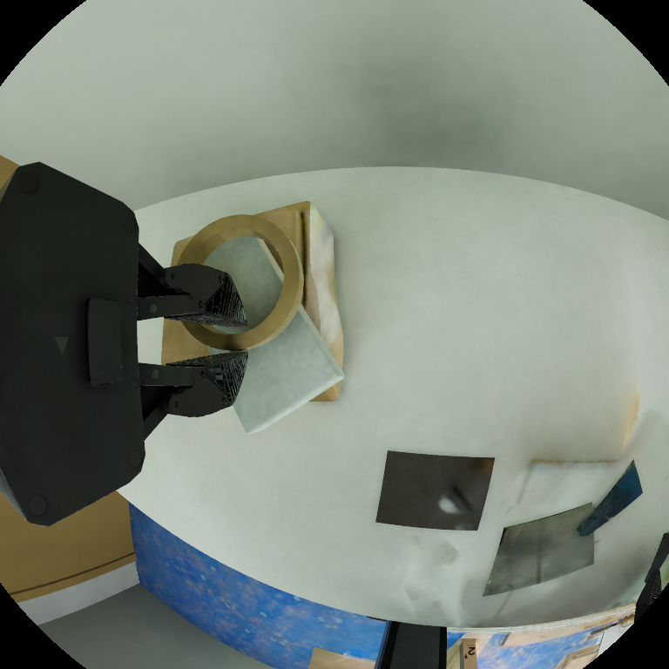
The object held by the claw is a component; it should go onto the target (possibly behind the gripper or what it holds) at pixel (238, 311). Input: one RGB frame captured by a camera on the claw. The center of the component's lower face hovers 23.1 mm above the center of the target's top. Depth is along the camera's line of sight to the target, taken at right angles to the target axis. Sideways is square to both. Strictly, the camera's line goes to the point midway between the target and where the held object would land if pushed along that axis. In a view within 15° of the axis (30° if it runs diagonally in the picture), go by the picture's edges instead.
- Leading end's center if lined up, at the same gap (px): (221, 304)
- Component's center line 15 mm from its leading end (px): (233, 280)

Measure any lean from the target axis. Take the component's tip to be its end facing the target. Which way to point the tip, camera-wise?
Toward the camera.

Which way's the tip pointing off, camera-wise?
Away from the camera.
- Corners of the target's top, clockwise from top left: (178, 269), (241, 211), (338, 375), (246, 434)
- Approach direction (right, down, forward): [0.30, 0.16, 0.94]

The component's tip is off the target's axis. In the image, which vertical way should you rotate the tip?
Down

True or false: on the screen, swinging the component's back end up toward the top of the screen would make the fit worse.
False
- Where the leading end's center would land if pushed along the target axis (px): (256, 293)
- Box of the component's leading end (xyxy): [186, 224, 303, 349]

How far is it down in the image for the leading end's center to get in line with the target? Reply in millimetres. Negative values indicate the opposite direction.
20

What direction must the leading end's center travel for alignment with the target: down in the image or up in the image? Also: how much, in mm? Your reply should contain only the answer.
Down, 20 mm
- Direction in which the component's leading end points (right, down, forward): [0.04, 0.01, 1.00]

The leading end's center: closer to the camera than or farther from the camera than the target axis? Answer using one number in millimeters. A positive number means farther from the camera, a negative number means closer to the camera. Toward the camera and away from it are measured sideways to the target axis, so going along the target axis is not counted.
-10

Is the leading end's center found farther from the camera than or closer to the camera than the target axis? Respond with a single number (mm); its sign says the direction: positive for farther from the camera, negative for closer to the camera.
-10
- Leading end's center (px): (240, 284)
